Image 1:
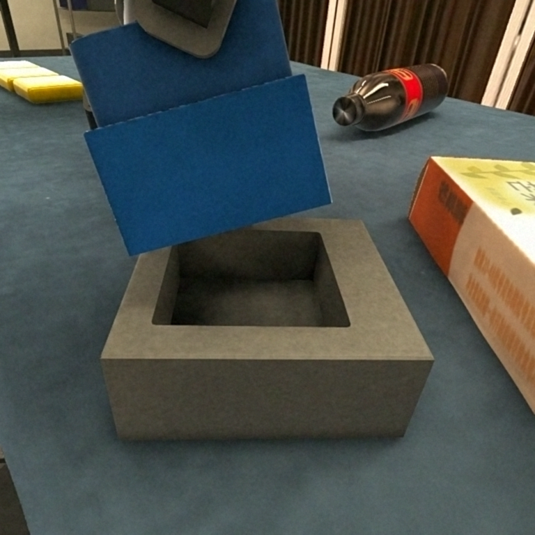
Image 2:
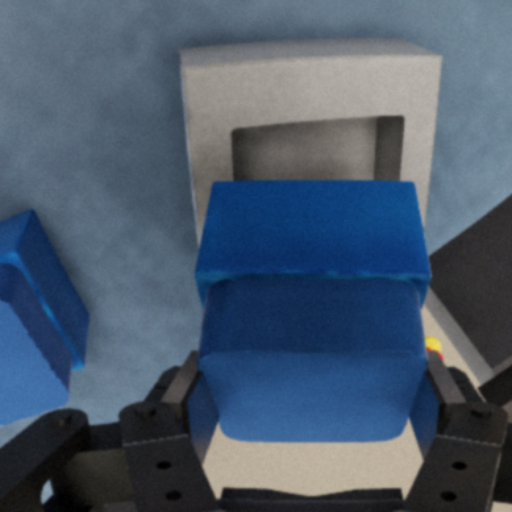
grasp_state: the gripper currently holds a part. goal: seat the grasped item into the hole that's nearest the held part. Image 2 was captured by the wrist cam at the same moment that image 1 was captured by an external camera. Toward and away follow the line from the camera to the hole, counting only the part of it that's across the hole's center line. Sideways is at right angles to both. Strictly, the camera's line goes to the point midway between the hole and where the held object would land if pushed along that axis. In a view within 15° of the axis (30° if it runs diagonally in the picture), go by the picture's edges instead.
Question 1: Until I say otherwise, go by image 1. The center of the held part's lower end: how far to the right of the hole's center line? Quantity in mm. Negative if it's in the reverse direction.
-8
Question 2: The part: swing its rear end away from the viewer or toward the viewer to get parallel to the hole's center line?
toward
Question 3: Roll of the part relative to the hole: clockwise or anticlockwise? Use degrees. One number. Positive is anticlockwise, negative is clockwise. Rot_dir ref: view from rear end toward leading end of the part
2
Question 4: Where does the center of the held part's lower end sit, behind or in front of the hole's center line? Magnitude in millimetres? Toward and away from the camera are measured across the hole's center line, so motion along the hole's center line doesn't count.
8 mm behind
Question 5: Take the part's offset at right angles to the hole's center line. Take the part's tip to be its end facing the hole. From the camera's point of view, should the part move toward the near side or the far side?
Toward the near side.
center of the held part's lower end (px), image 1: [231, 210]
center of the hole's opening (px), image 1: [251, 269]
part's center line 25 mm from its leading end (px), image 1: [212, 143]
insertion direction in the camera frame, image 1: [-0.06, 0.83, 0.55]
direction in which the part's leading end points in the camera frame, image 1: [0.25, 0.91, 0.32]
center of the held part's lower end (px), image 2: [313, 249]
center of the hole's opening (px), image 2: [320, 201]
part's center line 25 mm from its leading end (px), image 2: [313, 307]
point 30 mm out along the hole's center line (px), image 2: [345, 239]
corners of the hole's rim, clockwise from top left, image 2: [230, 127], [405, 114], [392, 262], [241, 284]
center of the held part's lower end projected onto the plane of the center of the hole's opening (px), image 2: [298, 222]
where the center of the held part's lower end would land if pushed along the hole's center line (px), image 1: [231, 257]
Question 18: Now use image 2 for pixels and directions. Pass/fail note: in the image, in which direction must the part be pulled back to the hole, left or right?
Right
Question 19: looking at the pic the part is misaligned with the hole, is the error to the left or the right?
to the left
